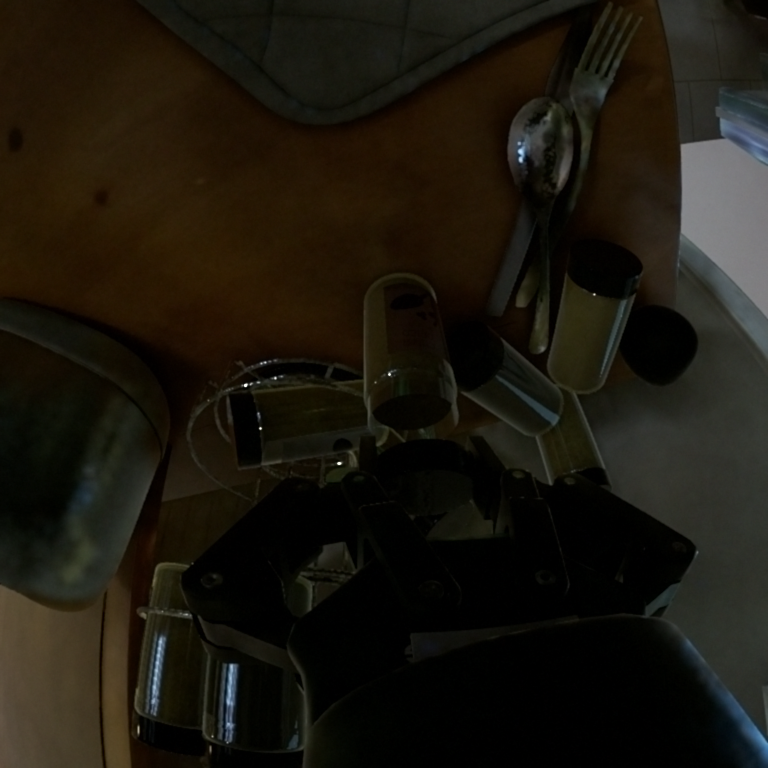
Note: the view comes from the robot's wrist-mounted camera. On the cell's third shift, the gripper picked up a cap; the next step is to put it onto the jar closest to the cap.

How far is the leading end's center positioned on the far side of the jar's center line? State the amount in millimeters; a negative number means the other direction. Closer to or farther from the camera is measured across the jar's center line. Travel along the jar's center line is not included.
8.5
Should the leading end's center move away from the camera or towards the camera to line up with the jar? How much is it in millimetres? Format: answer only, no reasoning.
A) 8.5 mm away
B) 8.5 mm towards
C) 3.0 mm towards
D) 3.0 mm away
B
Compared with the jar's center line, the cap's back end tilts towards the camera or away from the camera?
towards
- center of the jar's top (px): [411, 406]
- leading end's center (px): [424, 467]
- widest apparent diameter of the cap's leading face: 102 px
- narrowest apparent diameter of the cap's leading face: 52 px
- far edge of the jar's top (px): [414, 430]
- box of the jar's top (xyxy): [370, 379, 452, 430]
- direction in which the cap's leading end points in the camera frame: [-0.01, -0.73, 0.68]
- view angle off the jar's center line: 52 degrees
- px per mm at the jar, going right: 2.2
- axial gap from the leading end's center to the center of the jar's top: 26.9 mm
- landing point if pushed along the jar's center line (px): [418, 417]
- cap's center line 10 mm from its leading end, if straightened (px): [426, 488]
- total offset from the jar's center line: 8.9 mm
